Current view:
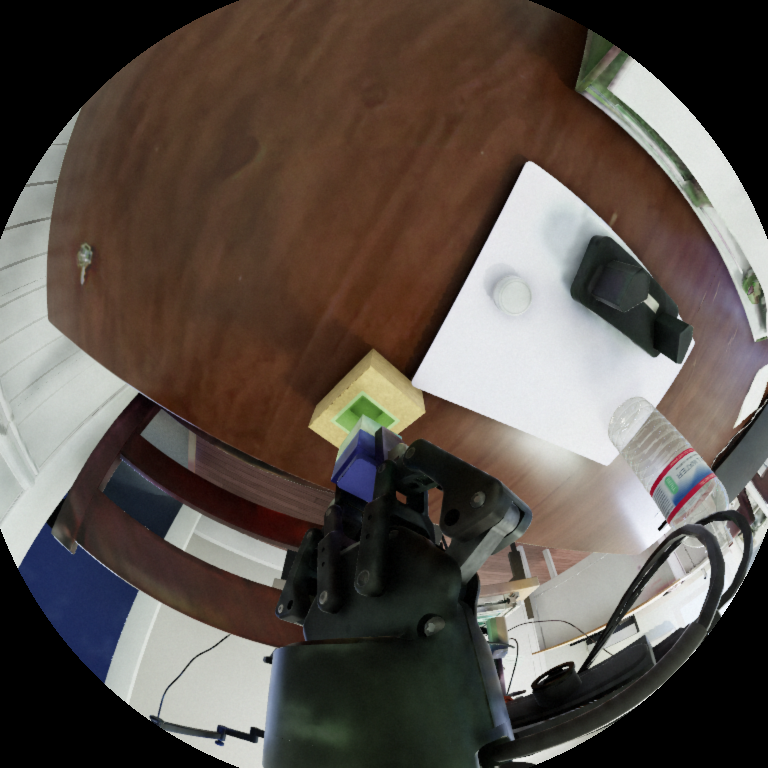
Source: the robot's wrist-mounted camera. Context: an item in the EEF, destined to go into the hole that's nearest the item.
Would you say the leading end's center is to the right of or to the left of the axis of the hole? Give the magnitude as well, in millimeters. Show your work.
Leading end at (370, 441), hole at (364, 420)
Gap along the axis ≈ 24.0 mm
Pushed straight in, it lands at (372, 421)
Its miss has a component of 7.5 px to the right
Scale that way ≈ 1.3 px/mm
Offset = 7.5 / 1.3 = 5.8 mm
=> right, 5.8 mm

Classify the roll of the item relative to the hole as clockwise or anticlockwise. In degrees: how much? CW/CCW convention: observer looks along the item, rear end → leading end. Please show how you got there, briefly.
Across its leading end, its midline runs from (350, 430) to (388, 452)
Matched to the hole, that would run from (353, 428) to (386, 454)
So it's rolled about 10° anticlockwise
=> anticlockwise, 10 degrees

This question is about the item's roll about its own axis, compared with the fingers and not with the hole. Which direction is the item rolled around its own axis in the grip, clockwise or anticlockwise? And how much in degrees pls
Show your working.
Across its leading end, its midline runs from (350, 430) to (388, 452)
Square in the fingers, that would run from (352, 428) to (386, 454)
So it's rolled about 9° anticlockwise
=> anticlockwise, 9 degrees

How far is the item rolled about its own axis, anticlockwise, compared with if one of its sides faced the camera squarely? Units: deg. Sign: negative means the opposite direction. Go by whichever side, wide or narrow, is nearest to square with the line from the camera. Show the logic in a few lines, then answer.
Across its leading end, its midline runs from (350, 430) to (388, 452)
Square to the camera, that would run from (347, 439) to (392, 444)
So it's rolled about 27° clockwise
=> -27

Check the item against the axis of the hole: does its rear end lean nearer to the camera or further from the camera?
nearer
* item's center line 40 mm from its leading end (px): (366, 478)
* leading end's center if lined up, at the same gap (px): (361, 441)
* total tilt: 9 degrees
